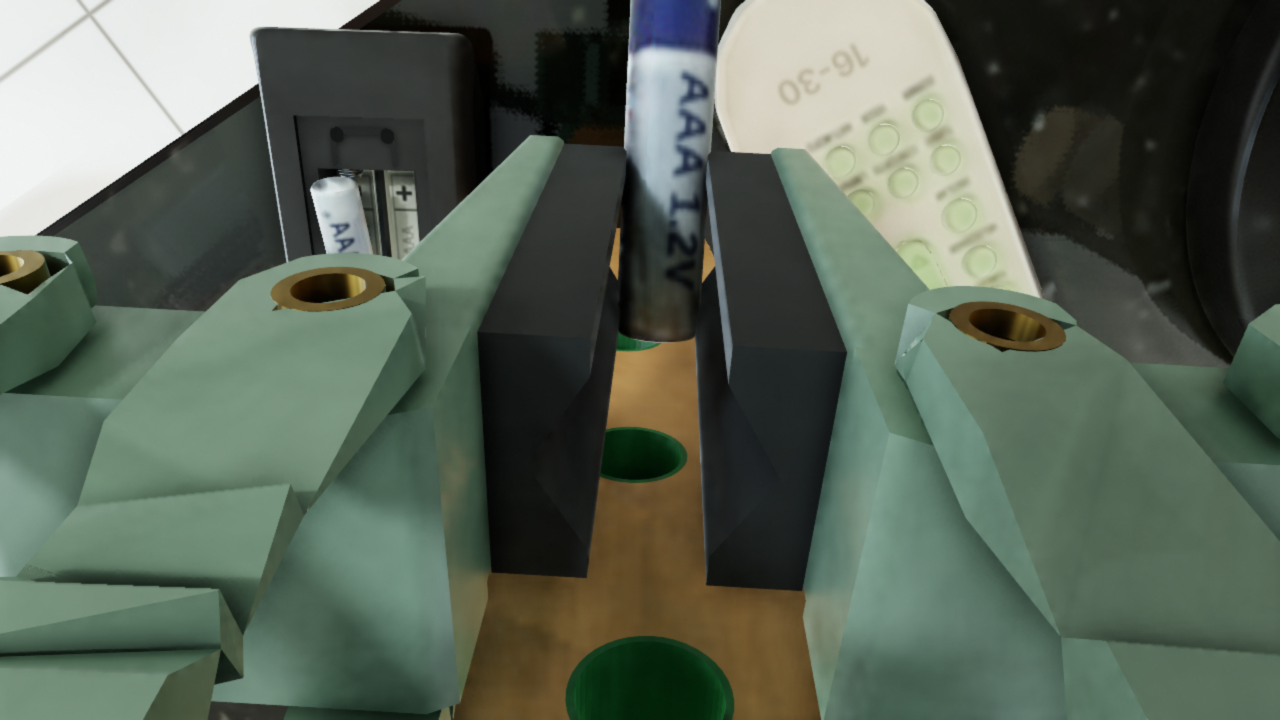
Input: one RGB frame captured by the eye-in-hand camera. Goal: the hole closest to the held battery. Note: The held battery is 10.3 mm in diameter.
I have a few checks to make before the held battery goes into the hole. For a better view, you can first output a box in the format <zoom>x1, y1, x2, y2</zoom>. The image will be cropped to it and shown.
<zoom>330, 0, 870, 540</zoom>
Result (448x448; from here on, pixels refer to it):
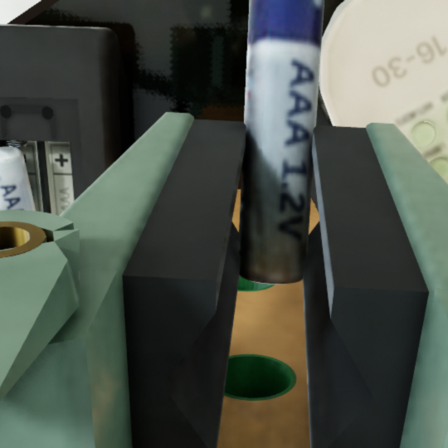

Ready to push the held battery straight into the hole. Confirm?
Not yet. Swing the held battery's back end 11° toward the camera, pivoting on its leading end. Shift the held battery 2 mm left. Then push it straight in.

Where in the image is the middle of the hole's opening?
[250, 375]

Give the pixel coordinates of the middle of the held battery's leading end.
[271, 279]

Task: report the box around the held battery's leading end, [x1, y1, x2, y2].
[236, 272, 305, 286]

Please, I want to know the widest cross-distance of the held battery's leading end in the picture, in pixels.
69 px

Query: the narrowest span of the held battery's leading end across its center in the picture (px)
13 px

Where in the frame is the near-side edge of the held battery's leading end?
[271, 286]

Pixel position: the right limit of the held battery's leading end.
[305, 281]

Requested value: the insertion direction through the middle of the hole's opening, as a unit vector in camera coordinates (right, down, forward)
[-0.04, 0.91, 0.40]

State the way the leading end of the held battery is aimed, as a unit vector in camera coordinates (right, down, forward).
[-0.05, 0.97, 0.22]

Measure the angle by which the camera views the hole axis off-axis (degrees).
60°

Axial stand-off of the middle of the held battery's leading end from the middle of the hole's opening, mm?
17 mm

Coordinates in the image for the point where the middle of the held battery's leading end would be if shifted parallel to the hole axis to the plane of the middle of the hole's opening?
[265, 375]

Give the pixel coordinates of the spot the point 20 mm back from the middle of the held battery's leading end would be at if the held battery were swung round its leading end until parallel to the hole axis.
[278, 145]
